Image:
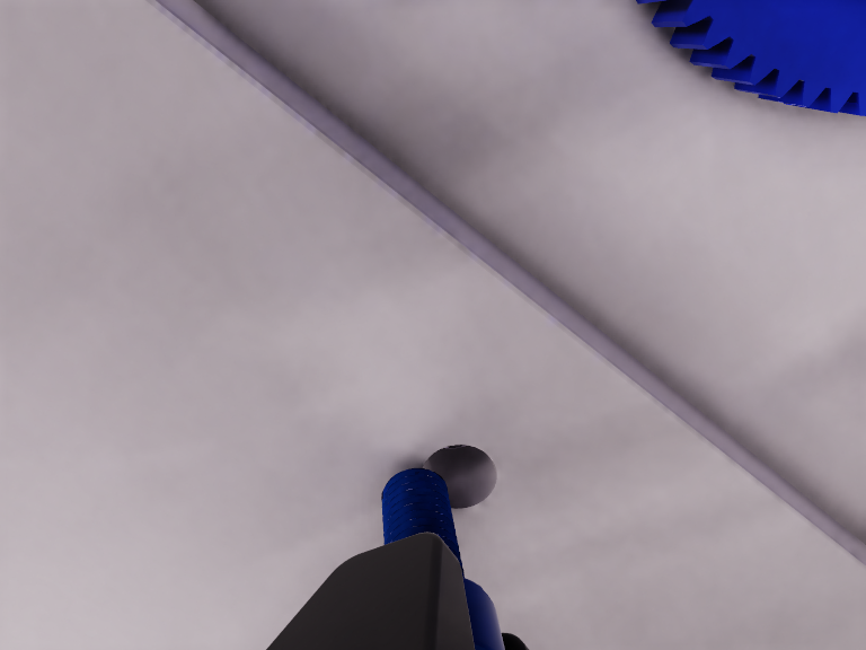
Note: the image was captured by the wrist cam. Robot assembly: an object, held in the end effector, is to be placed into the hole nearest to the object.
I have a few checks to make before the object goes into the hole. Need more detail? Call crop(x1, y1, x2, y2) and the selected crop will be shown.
crop(260, 380, 530, 650)
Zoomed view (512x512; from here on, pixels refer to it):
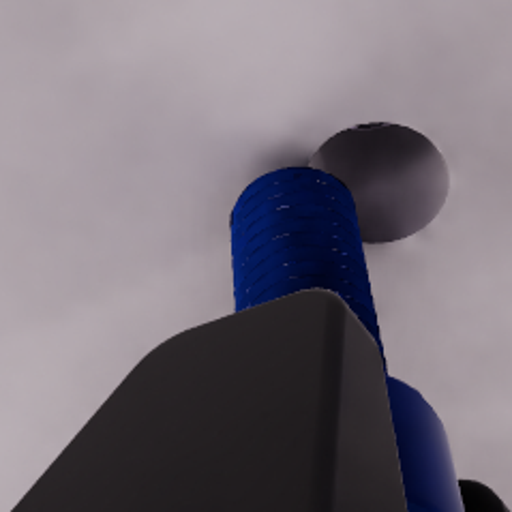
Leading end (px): (293, 214)
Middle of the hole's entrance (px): (377, 186)
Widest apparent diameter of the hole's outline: 141 px
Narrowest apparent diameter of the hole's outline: 116 px
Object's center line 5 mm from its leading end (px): (298, 264)
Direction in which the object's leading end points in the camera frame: [-0.09, -0.39, 0.92]
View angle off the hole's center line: 36°
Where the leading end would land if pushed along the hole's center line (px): (292, 202)
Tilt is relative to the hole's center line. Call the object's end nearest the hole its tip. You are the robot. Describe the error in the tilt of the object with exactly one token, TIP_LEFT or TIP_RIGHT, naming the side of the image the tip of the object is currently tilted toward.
TIP_LEFT
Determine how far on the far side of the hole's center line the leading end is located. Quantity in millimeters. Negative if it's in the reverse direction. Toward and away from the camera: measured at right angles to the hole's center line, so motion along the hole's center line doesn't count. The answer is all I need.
+0.9
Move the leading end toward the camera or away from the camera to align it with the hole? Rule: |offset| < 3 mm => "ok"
ok
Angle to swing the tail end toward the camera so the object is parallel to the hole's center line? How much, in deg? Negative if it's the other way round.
0
